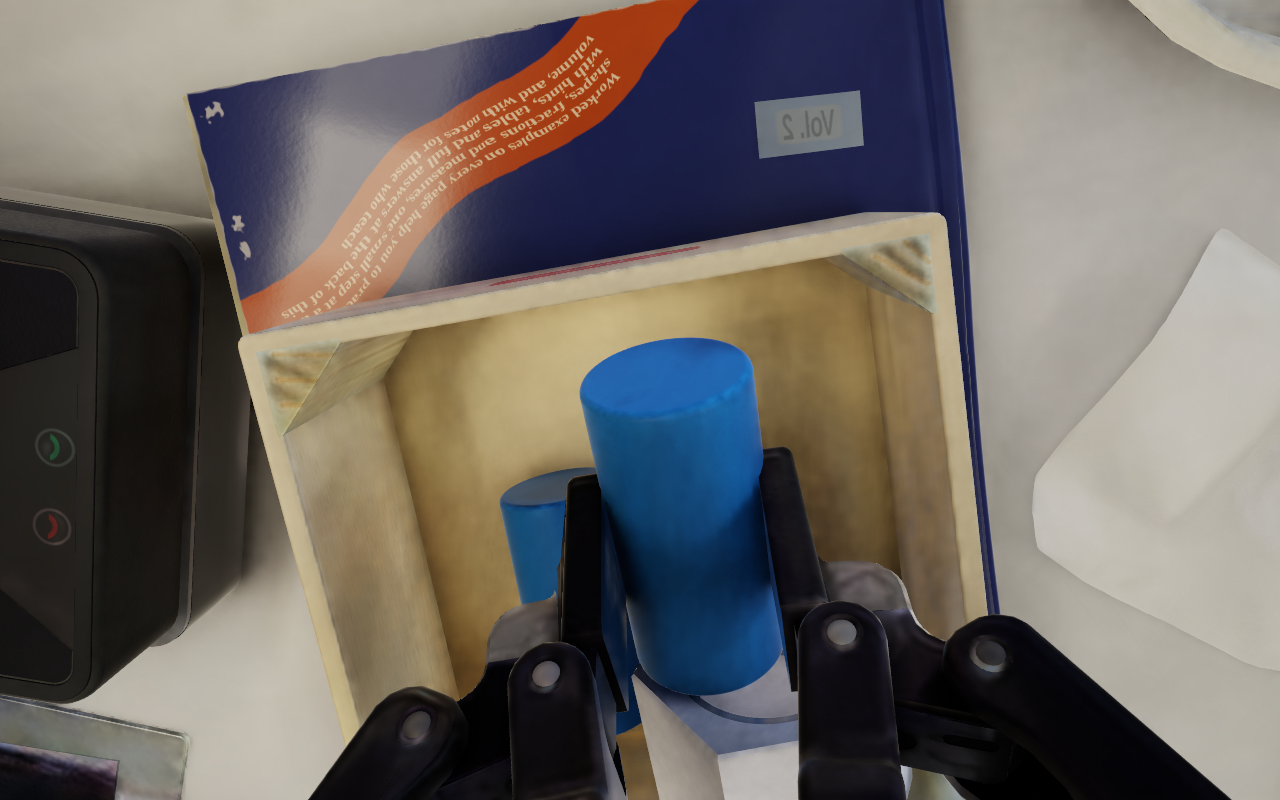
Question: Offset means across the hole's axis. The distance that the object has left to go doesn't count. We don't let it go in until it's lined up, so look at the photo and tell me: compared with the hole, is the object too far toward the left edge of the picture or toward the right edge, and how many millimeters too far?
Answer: Toward the left edge, 11 mm

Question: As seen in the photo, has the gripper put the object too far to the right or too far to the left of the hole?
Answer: It has put it too far to the left.

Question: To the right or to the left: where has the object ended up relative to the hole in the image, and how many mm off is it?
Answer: To the left, 11 mm

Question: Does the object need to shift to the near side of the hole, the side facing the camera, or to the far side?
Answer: near

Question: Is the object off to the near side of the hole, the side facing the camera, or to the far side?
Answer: far
